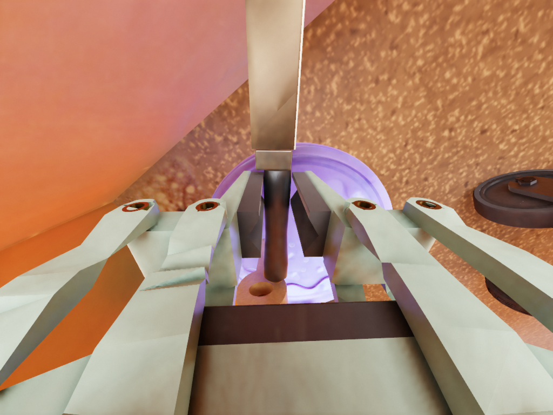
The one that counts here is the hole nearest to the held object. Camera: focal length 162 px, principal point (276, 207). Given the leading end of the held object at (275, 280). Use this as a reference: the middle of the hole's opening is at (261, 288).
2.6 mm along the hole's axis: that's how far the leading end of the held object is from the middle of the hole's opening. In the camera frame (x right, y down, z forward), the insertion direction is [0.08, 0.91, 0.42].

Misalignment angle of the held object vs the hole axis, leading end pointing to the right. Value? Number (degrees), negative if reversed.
-5
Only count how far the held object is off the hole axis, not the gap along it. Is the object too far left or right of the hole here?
right
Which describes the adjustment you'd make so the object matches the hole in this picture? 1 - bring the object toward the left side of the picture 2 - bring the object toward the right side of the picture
1
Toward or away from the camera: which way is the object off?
Away from the camera
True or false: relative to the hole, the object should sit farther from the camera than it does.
False
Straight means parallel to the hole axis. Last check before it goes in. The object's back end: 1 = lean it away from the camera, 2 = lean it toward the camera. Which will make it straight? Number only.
1
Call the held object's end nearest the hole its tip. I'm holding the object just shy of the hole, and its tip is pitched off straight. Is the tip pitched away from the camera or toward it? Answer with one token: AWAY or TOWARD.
AWAY
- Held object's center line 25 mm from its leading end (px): (275, 257)
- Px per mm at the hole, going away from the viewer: 1.1
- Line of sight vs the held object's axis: 38°
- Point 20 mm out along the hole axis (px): (257, 270)
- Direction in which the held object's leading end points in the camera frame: [-0.02, 0.89, 0.46]
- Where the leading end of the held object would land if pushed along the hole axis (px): (275, 282)
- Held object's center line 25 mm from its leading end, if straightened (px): (272, 256)
